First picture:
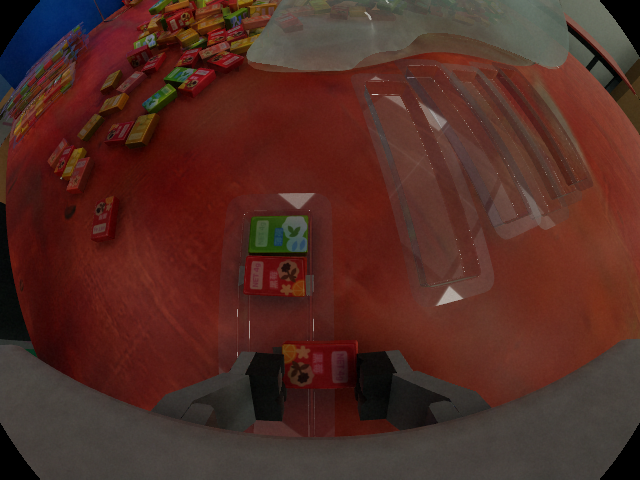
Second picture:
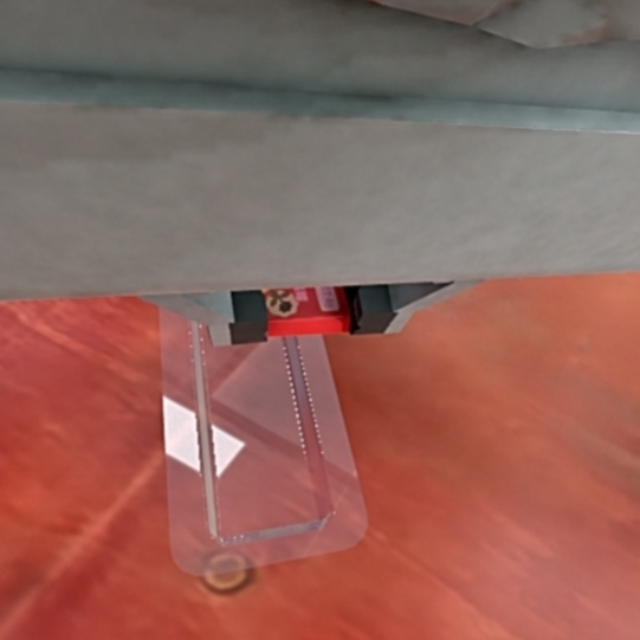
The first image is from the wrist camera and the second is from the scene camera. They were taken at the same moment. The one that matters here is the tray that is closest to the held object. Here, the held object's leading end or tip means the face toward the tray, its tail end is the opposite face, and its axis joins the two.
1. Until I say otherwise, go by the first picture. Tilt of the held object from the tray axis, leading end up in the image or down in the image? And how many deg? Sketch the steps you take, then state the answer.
Leading end at (321, 362)
10 mm back along its center line: (322, 371)
If it were straight, that would be at (322, 368)
The difference has a component of 3.6 px down in the image
At about 2.97 px/mm, that's 3.6 / 2.97 = 1.2 mm
Its tail end leans asin(1.2 / 10) = 7° that way, so its leading end points up in the image
Answer: up, 7°
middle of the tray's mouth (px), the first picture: (274, 361)
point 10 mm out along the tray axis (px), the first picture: (269, 367)
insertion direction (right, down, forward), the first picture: [-0.02, 0.29, 0.96]
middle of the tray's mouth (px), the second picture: (243, 331)
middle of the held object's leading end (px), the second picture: (304, 311)
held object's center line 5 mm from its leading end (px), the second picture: (305, 300)
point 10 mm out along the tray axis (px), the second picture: (241, 305)
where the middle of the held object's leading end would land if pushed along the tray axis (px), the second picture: (303, 324)
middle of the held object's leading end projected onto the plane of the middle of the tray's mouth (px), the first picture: (321, 359)
